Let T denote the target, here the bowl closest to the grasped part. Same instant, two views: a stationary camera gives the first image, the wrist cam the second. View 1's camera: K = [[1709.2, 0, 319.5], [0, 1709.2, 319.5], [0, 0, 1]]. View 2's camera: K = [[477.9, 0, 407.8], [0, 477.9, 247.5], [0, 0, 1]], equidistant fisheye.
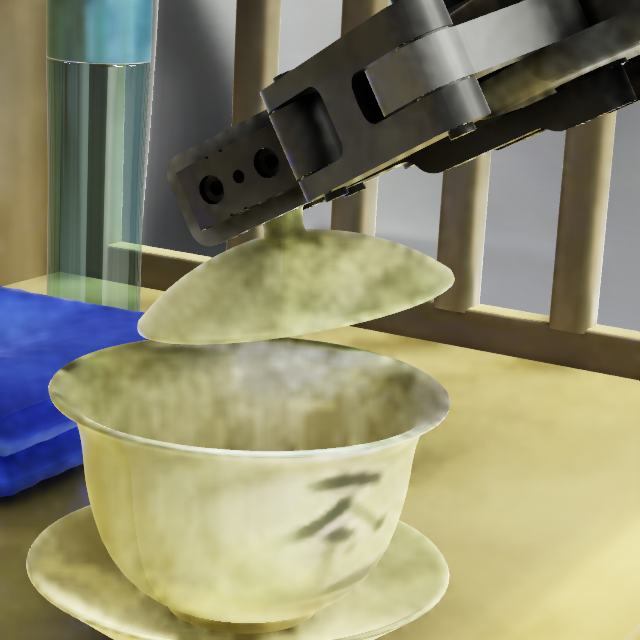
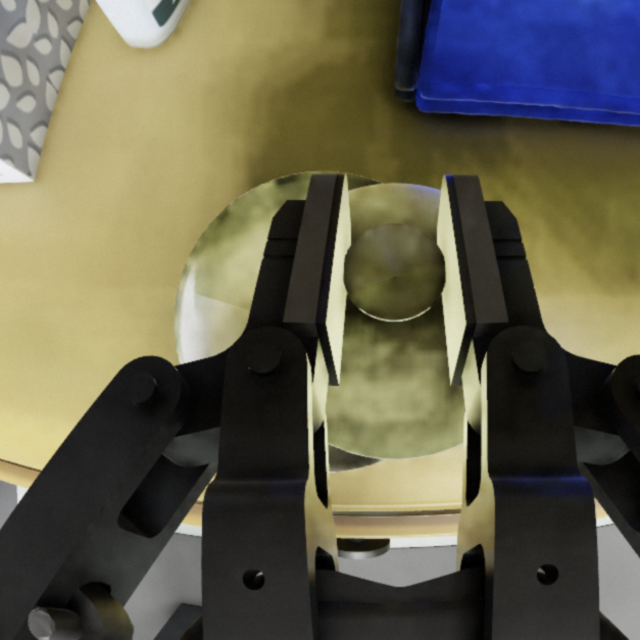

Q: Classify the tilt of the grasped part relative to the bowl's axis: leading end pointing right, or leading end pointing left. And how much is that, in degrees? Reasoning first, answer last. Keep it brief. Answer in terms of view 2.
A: Leading end at [395, 311]
20 mm back along its center line: [394, 284]
If it were straight, that would be at [400, 303]
The difference has a component of 6.3 px left
At about 4.66 px/mm, that's 6.3 / 4.66 = 1.4 mm
Its tail end leans asin(1.4 / 20) = 4° that way, so its leading end points right
Answer: Right, 4 deg
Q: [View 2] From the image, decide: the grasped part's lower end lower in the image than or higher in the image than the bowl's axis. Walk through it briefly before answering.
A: Leading end at [395, 311], bowl at [316, 318]
Gap along the axis ≈ 15.9 mm
Pushed straight in, it lands at [391, 315]
Its miss has a component of 4.2 px up in the image
Scale that way ≈ 3.47 px/mm
Offset = 4.2 / 3.47 = 1.2 mm
Answer: Higher
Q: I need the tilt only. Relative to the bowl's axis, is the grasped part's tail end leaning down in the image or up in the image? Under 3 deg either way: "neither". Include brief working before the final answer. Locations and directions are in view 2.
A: Leading end at [395, 311]
20 mm back along its center line: [394, 284]
If it were straight, that would be at [400, 303]
The difference has a component of 18.4 px up in the image
At about 4.63 px/mm, that's 18.4 / 4.63 = 4.0 mm
Its tail end leans asin(4.0 / 20) = 12° that way, so its leading end points down in the image
Answer: Up
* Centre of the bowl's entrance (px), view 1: [249, 389]
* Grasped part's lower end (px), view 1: [296, 302]
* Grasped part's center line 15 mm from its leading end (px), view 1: [285, 240]
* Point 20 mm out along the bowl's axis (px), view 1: [252, 303]
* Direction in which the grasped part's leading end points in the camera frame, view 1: [0.16, 0.97, 0.20]
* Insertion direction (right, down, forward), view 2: [-0.09, 0.22, 0.97]
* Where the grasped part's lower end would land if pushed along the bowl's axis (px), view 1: [292, 368]
